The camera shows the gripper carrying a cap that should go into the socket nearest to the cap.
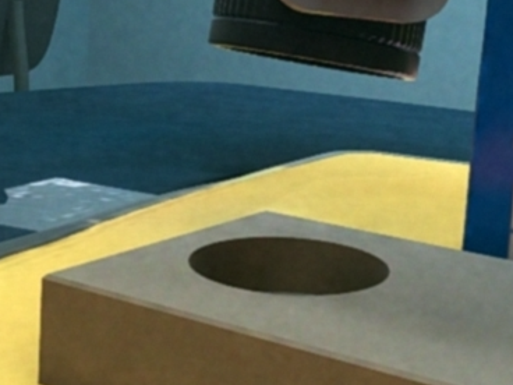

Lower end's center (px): (313, 63)
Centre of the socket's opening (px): (290, 263)
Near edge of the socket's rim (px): (287, 295)
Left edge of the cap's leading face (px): (207, 44)
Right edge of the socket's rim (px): (389, 269)
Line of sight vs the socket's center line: 74 degrees
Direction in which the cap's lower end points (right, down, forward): [-0.17, 0.98, 0.05]
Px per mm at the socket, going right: 6.2
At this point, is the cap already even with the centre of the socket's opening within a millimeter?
No
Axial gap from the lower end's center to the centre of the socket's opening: 33.1 mm
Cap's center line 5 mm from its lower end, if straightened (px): (315, 28)
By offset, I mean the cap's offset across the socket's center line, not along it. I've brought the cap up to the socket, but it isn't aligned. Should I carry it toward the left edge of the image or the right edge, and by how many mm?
The left edge, 1.1 mm
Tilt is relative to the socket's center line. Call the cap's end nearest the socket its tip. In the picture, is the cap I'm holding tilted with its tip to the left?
Yes
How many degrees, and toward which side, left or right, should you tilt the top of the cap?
5 degrees, left
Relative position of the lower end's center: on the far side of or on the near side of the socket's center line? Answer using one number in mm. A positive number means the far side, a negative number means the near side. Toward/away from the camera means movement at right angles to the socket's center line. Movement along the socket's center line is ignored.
-11.3
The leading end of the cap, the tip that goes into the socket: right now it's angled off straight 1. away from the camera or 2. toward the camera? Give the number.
2
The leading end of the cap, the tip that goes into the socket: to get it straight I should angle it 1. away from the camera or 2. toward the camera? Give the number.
1
